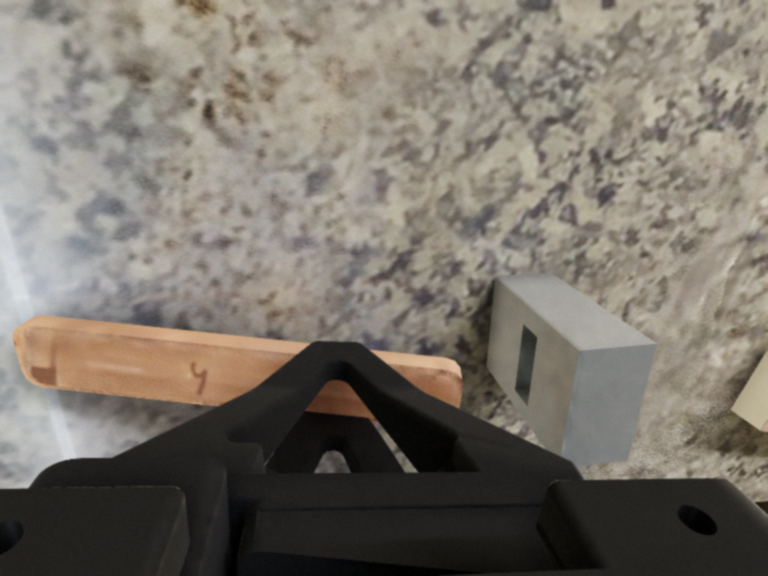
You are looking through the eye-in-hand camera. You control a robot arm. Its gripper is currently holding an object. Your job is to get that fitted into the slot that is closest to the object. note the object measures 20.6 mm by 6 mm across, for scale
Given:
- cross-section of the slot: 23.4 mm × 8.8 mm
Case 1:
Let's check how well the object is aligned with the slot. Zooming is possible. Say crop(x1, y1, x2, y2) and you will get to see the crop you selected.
crop(220, 156, 640, 576)
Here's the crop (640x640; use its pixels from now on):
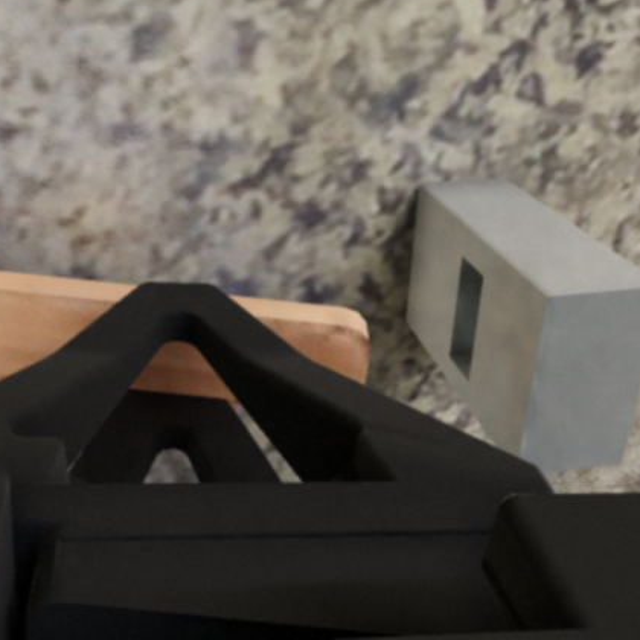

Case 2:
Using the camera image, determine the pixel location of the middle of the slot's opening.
(465, 319)

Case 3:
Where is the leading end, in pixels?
(364, 366)

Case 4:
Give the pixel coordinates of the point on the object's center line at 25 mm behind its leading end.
(230, 351)

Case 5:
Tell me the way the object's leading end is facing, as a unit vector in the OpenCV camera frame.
[0.99, 0.10, -0.02]

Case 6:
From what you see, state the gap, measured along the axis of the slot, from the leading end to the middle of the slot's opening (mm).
22.5

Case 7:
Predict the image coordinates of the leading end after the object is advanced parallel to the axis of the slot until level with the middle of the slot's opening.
(477, 354)

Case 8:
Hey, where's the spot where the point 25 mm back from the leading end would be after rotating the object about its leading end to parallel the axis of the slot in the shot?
(231, 380)

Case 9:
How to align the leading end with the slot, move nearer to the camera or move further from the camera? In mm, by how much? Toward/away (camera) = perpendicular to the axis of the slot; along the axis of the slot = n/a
2.8 mm further

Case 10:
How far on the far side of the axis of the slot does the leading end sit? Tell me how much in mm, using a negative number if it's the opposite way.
-2.8

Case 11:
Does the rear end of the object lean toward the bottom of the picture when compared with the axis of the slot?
no

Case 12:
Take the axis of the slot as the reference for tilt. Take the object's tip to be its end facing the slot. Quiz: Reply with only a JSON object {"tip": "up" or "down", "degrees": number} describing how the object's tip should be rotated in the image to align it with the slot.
{"tip": "up", "degrees": 12}

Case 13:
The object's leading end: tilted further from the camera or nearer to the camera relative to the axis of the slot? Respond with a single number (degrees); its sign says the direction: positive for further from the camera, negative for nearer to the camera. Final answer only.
-8

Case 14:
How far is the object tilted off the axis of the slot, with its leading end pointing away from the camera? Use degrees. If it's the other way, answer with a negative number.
-8
